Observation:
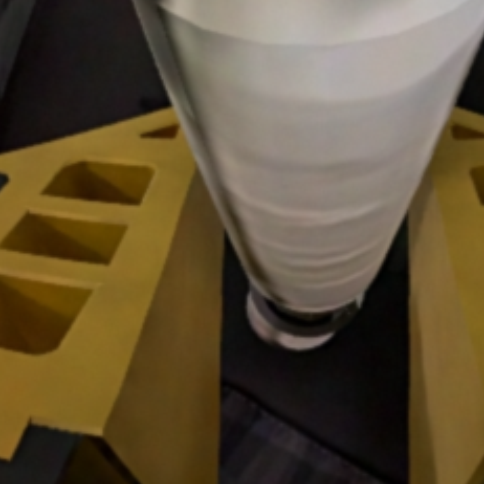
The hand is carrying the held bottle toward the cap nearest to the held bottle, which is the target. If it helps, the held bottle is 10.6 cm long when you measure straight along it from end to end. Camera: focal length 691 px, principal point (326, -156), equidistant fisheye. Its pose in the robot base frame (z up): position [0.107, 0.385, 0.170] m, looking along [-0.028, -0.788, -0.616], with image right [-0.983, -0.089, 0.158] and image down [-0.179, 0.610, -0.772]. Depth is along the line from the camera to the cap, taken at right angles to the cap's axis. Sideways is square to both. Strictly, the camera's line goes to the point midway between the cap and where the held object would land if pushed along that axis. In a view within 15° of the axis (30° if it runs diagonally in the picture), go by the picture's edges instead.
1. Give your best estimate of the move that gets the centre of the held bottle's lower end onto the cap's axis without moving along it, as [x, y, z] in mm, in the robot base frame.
[0.0, -0.2, 0.0]
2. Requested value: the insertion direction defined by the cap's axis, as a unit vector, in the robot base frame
[0.00, 0.00, -1.00]
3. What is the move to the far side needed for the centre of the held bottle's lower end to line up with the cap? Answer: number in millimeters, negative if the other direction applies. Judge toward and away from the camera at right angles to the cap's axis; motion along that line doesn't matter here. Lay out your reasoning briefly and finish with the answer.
Lower end at (309, 281), cap at (306, 284)
Gap along the axis ≈ 3.6 mm
Pushed straight in, it lands at (306, 285)
Its miss has a component of 0.9 px to the near side
Scale that way ≈ 4.47 px/mm
Offset = 0.9 / 4.47 = 0.2 mm
Final answer: 0.2
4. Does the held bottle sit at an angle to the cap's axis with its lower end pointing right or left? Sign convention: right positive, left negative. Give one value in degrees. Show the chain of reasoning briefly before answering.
Lower end at (309, 281)
50 mm back along its center line: (312, 188)
If it were straight, that would be at (358, 191)
The difference has a component of 42.0 px left
At about 7.17 px/mm, that's 42.0 / 7.17 = 5.9 mm
Its tail end leans asin(5.9 / 50) = 7° that way, so its lower end points right
Final answer: 7
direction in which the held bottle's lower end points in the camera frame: [-0.03, 0.78, 0.62]
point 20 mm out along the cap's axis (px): (321, 258)
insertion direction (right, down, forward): [-0.16, 0.77, 0.62]
